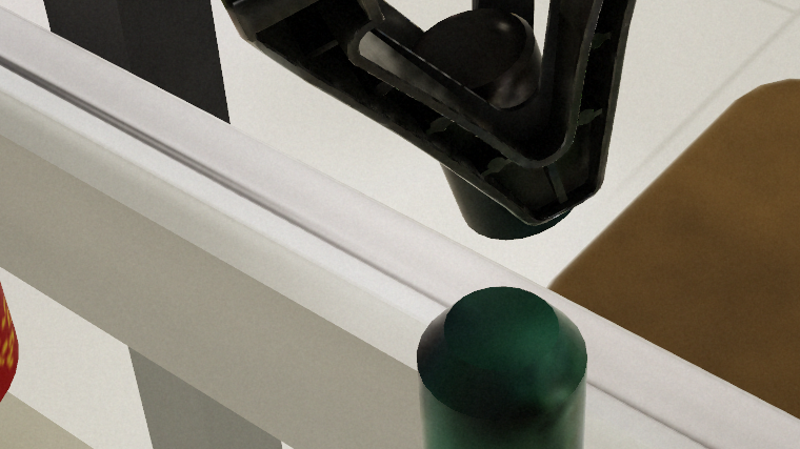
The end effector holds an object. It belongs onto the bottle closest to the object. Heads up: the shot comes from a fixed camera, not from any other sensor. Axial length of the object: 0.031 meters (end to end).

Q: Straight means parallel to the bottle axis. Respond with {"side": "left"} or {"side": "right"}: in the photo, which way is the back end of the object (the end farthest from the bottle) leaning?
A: {"side": "left"}
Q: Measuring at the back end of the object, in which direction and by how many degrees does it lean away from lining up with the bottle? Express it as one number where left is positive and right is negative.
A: +16°
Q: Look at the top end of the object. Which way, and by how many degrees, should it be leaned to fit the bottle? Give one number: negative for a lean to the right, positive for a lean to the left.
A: -16°
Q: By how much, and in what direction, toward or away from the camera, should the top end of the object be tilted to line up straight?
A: 2° away from the camera
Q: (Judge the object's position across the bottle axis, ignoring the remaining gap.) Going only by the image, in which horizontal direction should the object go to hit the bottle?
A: Leftward
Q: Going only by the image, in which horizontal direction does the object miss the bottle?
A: Rightward
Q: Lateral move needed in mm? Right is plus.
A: -3.5 mm
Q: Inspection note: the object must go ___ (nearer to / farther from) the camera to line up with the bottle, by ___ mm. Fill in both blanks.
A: Nearer to, 15.4 mm
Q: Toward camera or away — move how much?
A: 15.4 mm toward the camera.
